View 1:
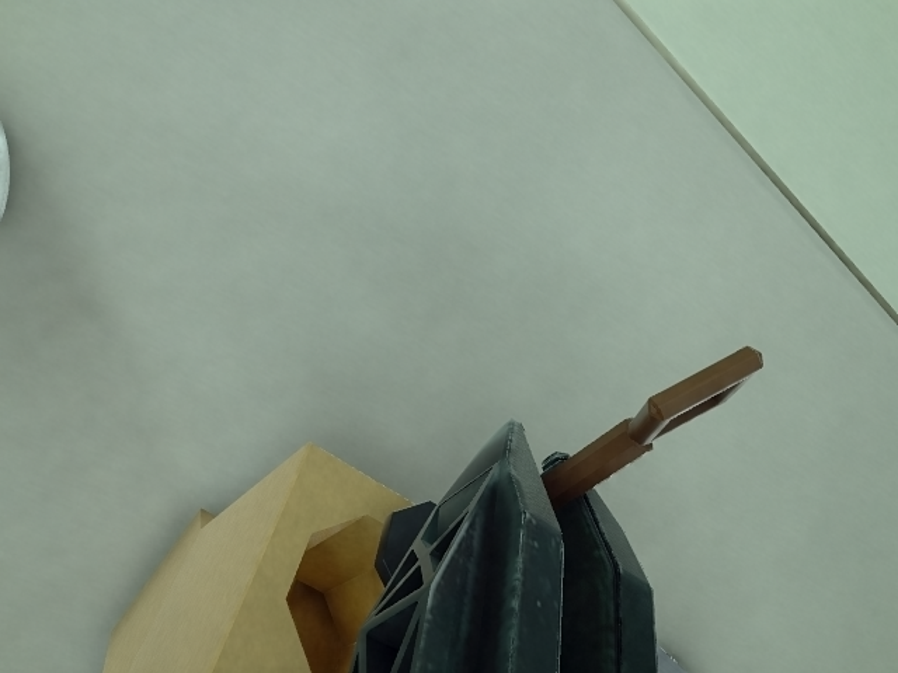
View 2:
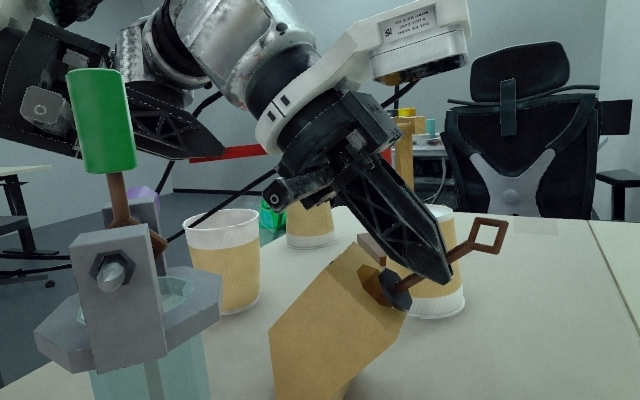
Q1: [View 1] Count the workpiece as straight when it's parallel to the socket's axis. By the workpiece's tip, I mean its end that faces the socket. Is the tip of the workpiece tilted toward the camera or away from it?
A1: toward

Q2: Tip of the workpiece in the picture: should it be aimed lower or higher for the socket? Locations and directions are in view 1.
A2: higher

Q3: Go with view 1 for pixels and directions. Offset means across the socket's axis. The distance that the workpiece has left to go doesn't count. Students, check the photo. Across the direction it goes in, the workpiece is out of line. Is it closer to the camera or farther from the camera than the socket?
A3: Farther

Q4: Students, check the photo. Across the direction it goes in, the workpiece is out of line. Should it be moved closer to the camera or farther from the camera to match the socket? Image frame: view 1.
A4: Closer
